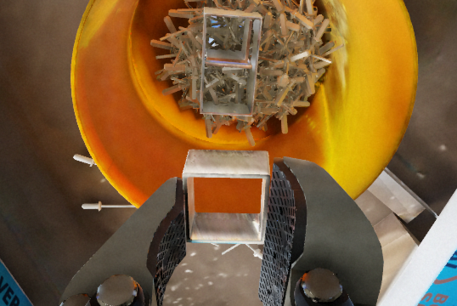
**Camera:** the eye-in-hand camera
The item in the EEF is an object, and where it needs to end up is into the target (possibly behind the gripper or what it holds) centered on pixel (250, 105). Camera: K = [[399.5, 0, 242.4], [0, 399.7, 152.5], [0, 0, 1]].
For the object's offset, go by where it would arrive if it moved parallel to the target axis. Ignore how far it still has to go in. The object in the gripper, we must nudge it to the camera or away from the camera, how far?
To the camera, 19.4 mm.
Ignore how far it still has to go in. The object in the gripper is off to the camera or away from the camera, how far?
Away from the camera, 19.4 mm.
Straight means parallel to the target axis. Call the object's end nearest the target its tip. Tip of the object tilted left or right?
Right
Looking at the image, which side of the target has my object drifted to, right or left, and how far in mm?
Left, 12.6 mm
